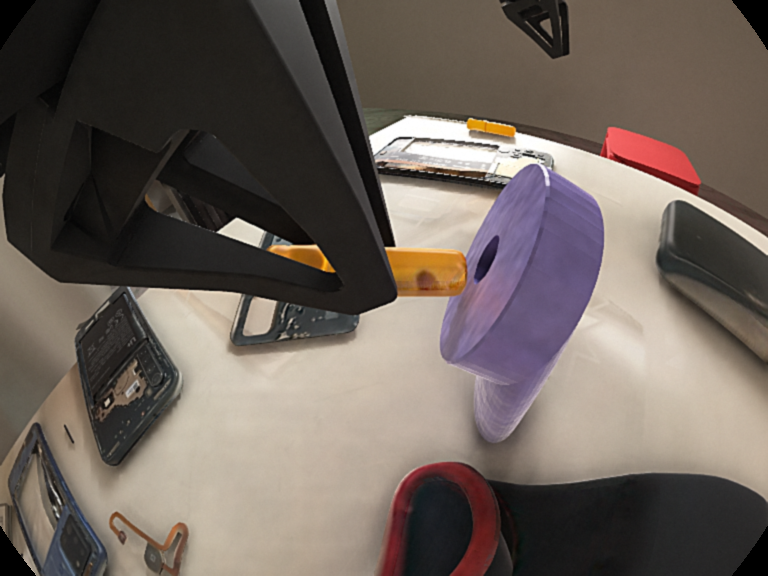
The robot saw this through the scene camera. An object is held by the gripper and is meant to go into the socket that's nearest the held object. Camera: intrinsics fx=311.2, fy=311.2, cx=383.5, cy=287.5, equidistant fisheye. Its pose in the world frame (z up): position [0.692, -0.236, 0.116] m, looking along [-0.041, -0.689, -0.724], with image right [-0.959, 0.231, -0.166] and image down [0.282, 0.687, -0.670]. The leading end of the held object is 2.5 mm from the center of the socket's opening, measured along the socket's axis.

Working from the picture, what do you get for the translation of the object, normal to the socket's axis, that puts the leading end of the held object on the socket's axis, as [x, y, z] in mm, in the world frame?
[-2.6, 2.5, 7.7]

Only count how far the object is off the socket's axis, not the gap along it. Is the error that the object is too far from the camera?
Yes

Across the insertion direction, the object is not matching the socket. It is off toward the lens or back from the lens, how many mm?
Back from the lens, 6.2 mm.

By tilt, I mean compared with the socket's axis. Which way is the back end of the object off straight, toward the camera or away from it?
Toward the camera, by 4.7°.

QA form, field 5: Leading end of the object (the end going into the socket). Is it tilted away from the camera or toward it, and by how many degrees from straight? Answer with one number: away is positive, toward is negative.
4.7°

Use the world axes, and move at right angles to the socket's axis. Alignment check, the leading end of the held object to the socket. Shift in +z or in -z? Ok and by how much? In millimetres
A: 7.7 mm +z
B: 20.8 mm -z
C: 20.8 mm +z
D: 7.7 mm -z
A

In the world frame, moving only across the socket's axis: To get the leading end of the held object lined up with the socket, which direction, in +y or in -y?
+y

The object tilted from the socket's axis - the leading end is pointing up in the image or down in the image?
up

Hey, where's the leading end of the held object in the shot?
(464, 273)

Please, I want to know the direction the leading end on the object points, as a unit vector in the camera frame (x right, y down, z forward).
[1.00, 0.01, -0.01]

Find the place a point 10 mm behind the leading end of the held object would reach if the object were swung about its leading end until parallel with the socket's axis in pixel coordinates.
(430, 257)

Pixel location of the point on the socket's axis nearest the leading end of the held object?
(477, 255)

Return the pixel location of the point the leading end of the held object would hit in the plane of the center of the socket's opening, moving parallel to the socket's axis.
(471, 276)
